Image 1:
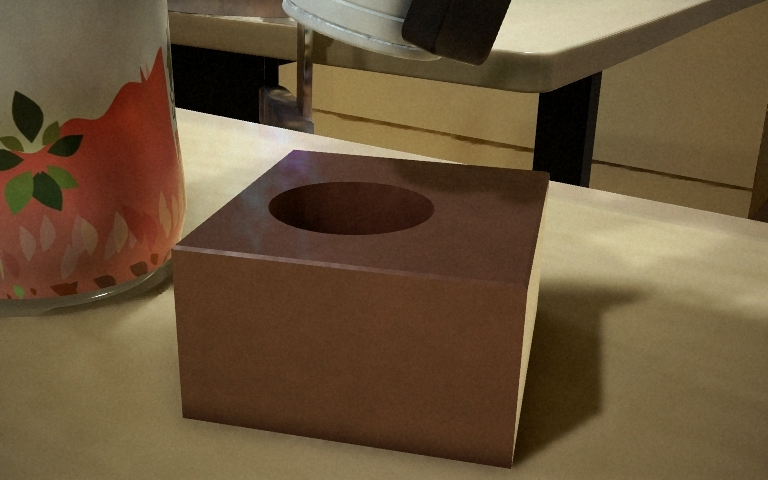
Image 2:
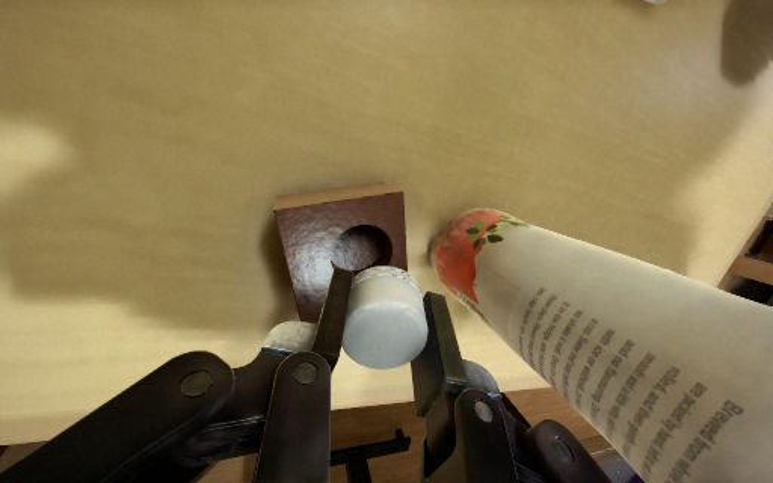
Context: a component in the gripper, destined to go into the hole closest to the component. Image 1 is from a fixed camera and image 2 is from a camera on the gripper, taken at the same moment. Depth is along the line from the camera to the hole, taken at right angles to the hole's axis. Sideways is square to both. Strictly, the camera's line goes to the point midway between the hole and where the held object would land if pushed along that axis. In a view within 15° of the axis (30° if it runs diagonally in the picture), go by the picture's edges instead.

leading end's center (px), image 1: [363, 31]
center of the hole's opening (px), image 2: [362, 254]
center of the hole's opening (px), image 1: [351, 205]
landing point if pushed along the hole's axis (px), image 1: [360, 196]
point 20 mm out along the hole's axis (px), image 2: [373, 272]
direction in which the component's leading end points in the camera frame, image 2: [-0.05, -0.39, 0.92]
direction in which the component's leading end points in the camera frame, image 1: [-0.29, 0.87, 0.40]
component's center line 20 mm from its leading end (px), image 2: [384, 333]
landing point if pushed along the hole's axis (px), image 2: [363, 264]
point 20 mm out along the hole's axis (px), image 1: [352, 105]
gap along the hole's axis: 33.0 mm
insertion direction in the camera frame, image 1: [-0.02, 0.93, 0.36]
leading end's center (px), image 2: [382, 298]
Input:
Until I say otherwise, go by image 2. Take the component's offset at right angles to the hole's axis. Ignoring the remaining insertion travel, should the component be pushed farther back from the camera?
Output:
No.
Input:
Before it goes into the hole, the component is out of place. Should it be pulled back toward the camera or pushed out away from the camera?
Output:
Pulled back
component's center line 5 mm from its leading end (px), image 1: [370, 5]
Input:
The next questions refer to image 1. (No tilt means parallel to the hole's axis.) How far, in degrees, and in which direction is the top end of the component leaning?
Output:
15.3° to the right
